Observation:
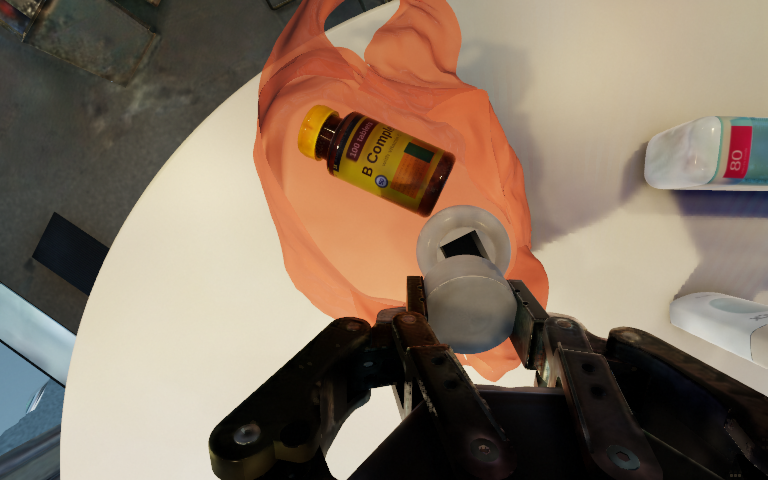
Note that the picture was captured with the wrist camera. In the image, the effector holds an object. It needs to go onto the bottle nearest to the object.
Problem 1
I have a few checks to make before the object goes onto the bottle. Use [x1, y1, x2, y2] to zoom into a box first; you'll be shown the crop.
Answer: [370, 210, 530, 370]
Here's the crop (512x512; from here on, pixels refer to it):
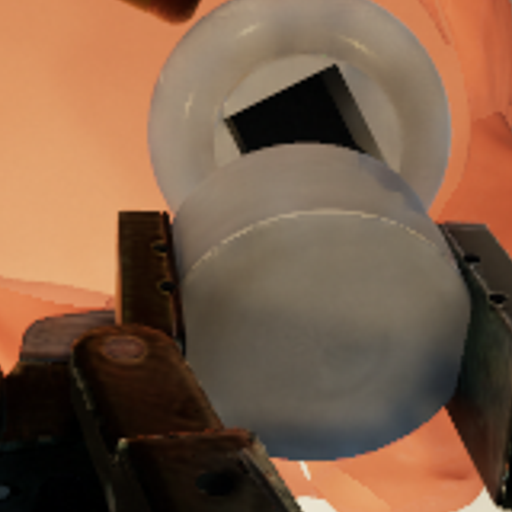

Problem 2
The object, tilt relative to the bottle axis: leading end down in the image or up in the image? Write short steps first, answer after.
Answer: Leading end at (297, 262)
10 mm back along its center line: (308, 303)
If it were straight, that would be at (303, 277)
The difference has a component of 27.5 px down in the image
At about 7.38 px/mm, that's 27.5 / 7.38 = 3.7 mm
Its back end leans asin(3.7 / 10) = 22° that way, so its leading end points up in the image
Final answer: up

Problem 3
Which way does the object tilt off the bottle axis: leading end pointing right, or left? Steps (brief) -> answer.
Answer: Leading end at (297, 262)
10 mm back along its center line: (308, 303)
If it were straight, that would be at (303, 277)
The difference has a component of 5.6 px right
At about 7.63 px/mm, that's 5.6 / 7.63 = 0.7 mm
Its back end leans asin(0.7 / 10) = 4° that way, so its leading end points left
Final answer: left

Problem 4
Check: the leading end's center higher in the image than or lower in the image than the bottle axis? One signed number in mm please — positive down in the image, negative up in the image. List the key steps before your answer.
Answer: Leading end at (297, 262), bottle at (307, 146)
Gap along the axis ≈ 33.5 mm
Pushed straight on, it lands at (283, 222)
Its miss has a component of 76.0 px down in the image
Scale that way ≈ 5.87 px/mm
Offset = 76.0 / 5.87 = 12.9 mm
Final answer: 12.9

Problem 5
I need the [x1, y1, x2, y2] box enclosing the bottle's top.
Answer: [214, 55, 402, 237]

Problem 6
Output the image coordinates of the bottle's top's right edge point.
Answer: (403, 148)

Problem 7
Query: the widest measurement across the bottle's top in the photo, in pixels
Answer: 189 px

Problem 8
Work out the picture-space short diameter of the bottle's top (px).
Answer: 181 px

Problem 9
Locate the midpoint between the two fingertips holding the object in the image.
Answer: (293, 278)
